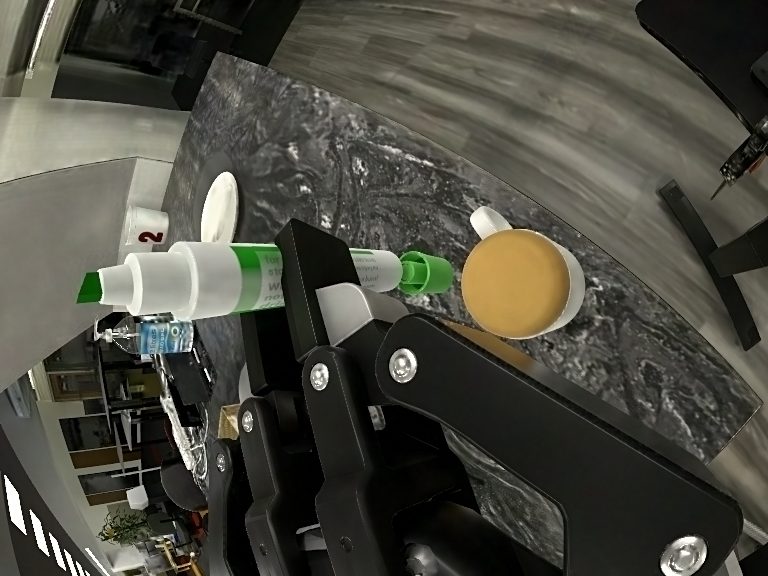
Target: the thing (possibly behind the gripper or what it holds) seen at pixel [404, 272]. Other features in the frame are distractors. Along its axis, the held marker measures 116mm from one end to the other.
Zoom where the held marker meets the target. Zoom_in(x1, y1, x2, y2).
zoom_in(340, 230, 460, 350)
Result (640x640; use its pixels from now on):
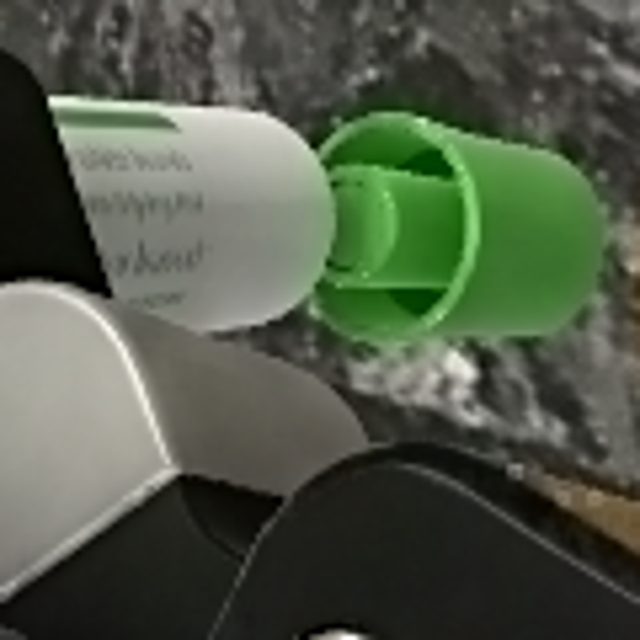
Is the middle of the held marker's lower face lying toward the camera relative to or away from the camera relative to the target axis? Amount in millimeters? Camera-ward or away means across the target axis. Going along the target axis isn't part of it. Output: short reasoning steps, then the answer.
Leading end at (240, 218), target at (344, 224)
Gap along the axis ≈ 4.3 mm
Pushed straight on, it lands at (275, 220)
Its miss has a component of 69.3 px away from the camera
Scale that way ≈ 9.99 px/mm
Offset = 69.3 / 9.99 = 6.9 mm
Final answer: away, 6.9 mm
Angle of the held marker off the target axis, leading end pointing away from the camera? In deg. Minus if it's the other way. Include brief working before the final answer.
Leading end at (240, 218)
10 mm back along its center line: (176, 220)
If it were straight, that would be at (154, 210)
The difference has a component of 20.7 px toward the camera
At about 9.99 px/mm, that's 20.7 / 9.99 = 2.1 mm
Its rear end leans asin(2.1 / 10) = 12° that way, so its leading end points away from the camera
Final answer: +12
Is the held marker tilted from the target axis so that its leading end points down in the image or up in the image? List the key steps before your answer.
Leading end at (240, 218)
10 mm back along its center line: (176, 220)
If it were straight, that would be at (154, 210)
The difference has a component of 8.1 px down in the image
At about 13.5 px/mm, that's 8.1 / 13.5 = 0.6 mm
Its rear end leans asin(0.6 / 10) = 3° that way, so its leading end points up in the image
Final answer: up
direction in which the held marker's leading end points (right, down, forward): [0.47, -0.06, 0.88]
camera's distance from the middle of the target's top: 14.5 cm
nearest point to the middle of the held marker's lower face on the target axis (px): (310, 221)
